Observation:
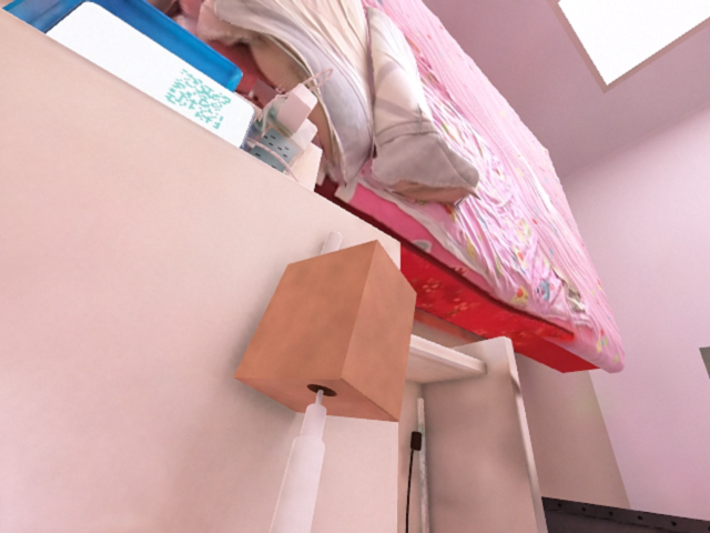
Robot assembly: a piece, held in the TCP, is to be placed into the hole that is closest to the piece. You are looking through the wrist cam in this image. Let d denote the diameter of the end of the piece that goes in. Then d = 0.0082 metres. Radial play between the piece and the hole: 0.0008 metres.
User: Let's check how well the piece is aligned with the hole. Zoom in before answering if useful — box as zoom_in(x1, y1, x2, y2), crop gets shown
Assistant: zoom_in(230, 310, 400, 480)
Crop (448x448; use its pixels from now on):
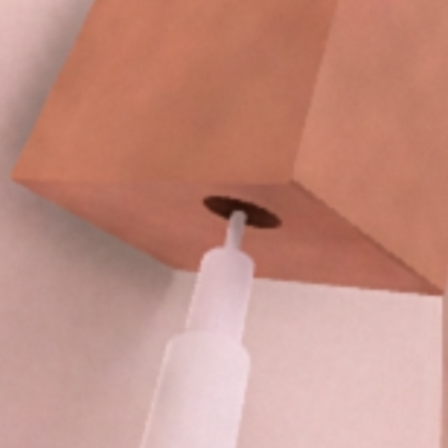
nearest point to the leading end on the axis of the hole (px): x=239, y=223
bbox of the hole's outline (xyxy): [202, 196, 281, 228]
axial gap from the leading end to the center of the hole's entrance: 1.3 mm

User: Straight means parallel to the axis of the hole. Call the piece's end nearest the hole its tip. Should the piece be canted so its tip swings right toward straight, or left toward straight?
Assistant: Right

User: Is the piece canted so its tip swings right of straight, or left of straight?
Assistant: Left
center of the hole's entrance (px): x=242, y=212
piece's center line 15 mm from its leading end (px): x=210, y=346
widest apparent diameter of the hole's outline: 83 px
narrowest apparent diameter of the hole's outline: 23 px
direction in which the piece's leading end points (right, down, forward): [0.10, -0.53, 0.84]
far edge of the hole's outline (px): x=239, y=223

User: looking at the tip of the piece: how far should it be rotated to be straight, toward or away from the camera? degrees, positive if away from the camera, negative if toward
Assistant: -20.4°

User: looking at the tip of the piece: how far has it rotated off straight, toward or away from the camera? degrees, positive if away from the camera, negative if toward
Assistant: +20.4°
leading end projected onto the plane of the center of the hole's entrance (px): x=243, y=200

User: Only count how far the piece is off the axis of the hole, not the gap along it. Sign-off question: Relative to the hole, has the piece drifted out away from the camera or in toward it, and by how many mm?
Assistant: In toward the camera, 4.9 mm

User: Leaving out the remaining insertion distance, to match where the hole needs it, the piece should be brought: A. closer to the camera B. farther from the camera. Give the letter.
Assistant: B
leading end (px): x=239, y=211
